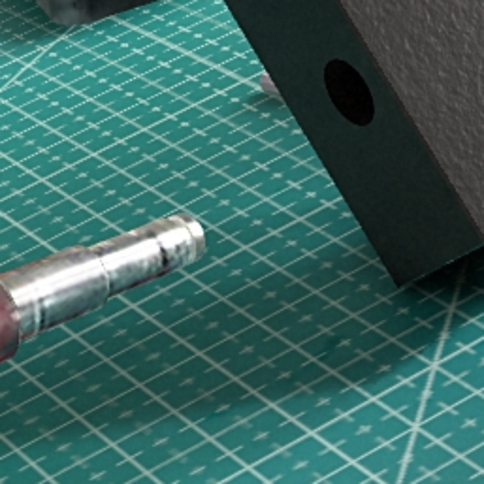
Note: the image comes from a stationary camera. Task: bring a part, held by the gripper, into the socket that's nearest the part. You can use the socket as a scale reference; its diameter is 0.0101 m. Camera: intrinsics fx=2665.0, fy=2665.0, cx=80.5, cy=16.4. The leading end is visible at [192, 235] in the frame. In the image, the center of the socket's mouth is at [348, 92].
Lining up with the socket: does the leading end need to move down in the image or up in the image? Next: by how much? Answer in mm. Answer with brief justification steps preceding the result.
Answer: Leading end at [192, 235], socket at [348, 92]
Gap along the axis ≈ 30.8 mm
Pushed straight in, it lands at [366, 133]
Its miss has a component of 44.1 px down in the image
Scale that way ≈ 7.35 px/mm
Offset = 44.1 / 7.35 = 6.0 mm
Answer: Up, 6.0 mm
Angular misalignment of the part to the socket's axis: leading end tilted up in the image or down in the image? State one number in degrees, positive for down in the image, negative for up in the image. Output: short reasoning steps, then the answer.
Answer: Leading end at [192, 235]
30 mm back along its center line: [9, 307]
If it were straight, that would be at [9, 343]
The difference has a component of 30.2 px up in the image
At about 7.98 px/mm, that's 30.2 / 7.98 = 3.8 mm
Its rear end leans asin(3.8 / 30) = 7° that way, so its leading end points down in the image
Answer: 7
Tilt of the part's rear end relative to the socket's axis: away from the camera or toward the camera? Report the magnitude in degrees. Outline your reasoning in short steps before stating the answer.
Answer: If it were straight, the part would be seen about 64° from end-on
It's seen about 55° from end-on
Its rear end leans 64 - 55 = 9° toward the camera, so its leading end points away from the camera
Answer: Toward, 9 degrees
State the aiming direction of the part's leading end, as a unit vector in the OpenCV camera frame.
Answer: [0.79, -0.26, 0.56]
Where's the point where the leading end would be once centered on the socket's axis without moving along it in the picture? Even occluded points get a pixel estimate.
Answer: [173, 193]
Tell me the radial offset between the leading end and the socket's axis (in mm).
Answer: 6.2 mm
